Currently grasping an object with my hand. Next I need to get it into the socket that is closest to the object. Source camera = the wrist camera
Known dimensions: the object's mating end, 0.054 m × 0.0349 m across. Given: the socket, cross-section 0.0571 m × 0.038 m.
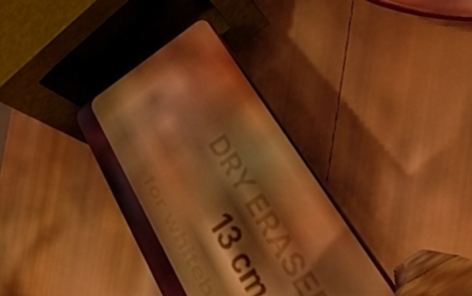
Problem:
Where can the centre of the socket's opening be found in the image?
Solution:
(140, 52)
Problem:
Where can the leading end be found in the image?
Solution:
(160, 83)
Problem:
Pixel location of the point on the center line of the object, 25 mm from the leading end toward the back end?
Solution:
(193, 138)
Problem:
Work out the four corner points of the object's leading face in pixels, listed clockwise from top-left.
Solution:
(73, 110), (201, 14), (236, 60), (127, 139)
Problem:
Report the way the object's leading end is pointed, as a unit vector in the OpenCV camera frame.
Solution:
[-0.49, -0.78, 0.39]
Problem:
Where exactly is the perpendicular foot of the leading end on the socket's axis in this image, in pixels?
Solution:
(145, 60)
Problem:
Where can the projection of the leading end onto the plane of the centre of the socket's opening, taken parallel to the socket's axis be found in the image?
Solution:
(155, 75)
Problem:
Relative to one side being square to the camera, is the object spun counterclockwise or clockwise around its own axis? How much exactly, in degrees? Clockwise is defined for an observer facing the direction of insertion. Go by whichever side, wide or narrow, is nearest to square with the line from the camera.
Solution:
11 degrees counterclockwise
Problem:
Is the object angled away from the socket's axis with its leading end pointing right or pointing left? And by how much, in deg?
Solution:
0 degrees
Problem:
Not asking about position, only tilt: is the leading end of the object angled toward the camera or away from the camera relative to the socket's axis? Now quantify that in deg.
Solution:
8 degrees toward
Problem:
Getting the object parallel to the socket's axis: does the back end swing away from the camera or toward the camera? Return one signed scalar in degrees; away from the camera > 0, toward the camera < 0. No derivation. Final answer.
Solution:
-8
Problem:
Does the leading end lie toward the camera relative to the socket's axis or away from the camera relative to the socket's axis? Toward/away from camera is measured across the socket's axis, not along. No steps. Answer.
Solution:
away
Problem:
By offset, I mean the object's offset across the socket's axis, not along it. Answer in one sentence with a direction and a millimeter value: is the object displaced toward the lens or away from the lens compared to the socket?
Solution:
It is displaced 13 mm away from the lens.
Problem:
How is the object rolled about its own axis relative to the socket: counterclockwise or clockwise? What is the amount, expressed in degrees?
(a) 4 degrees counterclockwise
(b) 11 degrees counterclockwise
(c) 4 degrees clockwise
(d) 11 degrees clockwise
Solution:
c
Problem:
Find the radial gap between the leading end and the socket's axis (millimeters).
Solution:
14
